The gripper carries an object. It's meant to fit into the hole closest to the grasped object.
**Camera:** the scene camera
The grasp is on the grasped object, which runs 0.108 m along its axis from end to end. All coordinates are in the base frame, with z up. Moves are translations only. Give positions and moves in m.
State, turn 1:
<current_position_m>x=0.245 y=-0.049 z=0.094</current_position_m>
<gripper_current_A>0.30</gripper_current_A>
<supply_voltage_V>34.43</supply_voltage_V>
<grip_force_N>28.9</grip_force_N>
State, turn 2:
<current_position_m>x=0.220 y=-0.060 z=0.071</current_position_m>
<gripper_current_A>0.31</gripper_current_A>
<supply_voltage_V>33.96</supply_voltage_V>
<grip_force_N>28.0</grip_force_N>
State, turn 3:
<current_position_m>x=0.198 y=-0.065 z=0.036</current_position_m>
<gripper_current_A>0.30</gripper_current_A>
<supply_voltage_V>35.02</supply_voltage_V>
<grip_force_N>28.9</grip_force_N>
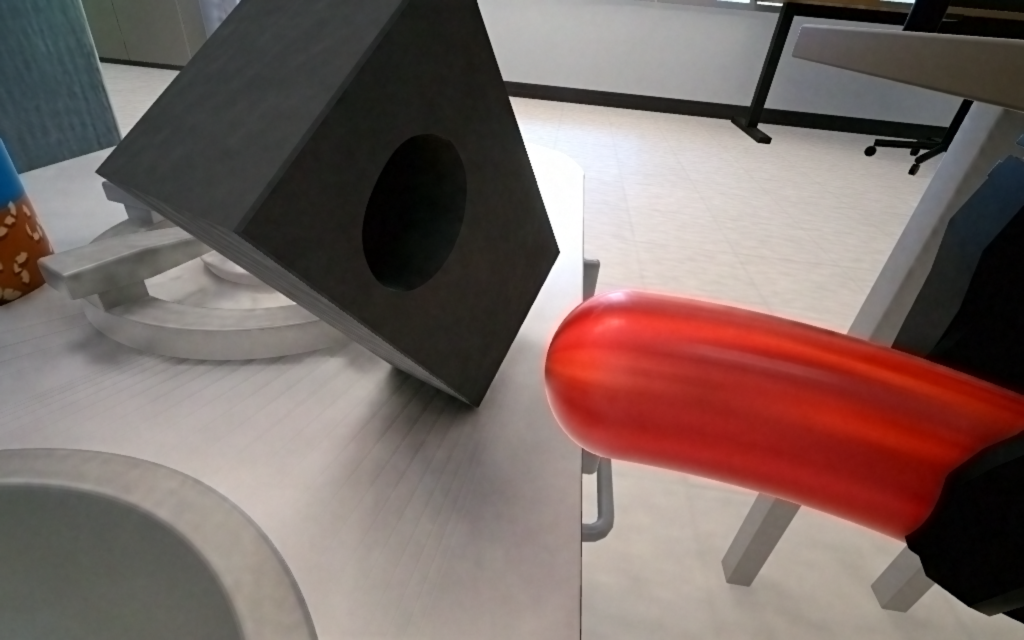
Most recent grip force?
28.9 N
